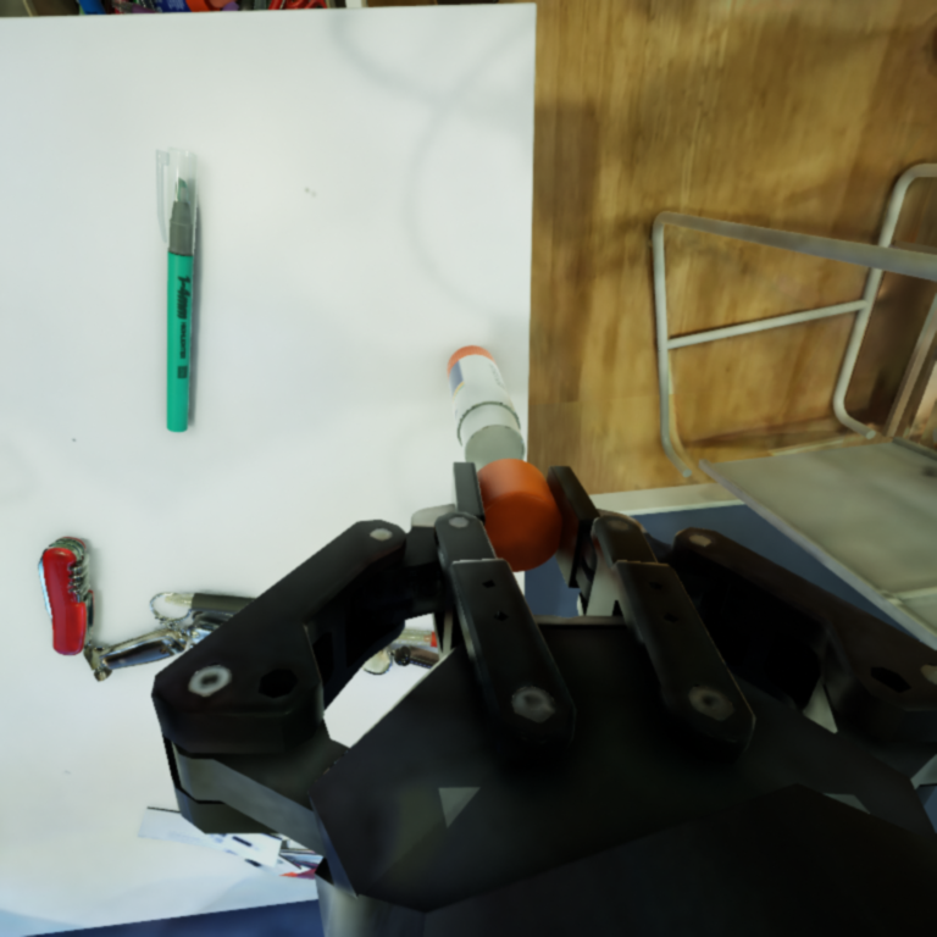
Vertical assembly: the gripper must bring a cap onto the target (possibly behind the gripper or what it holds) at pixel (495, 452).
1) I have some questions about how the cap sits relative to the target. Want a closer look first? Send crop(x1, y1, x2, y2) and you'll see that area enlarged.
crop(400, 350, 620, 570)
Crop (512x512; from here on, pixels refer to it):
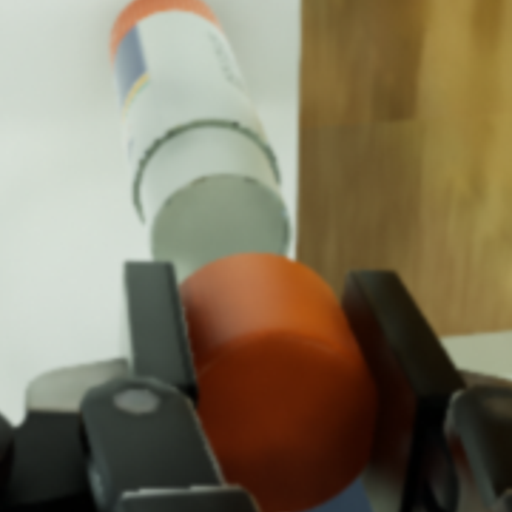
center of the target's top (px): [221, 238]
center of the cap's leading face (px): [250, 340]
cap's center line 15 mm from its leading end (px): [264, 390]
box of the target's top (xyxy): [149, 173, 292, 300]
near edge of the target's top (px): [203, 176]
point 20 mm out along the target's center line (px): [238, 300]
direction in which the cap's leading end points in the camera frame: [-0.06, -0.40, 0.92]
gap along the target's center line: 31.9 mm
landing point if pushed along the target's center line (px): [220, 236]
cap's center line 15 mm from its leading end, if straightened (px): [267, 401]
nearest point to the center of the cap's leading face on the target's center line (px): [250, 343]
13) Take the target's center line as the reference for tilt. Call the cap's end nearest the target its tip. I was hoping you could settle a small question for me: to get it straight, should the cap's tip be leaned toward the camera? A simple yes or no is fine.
Yes
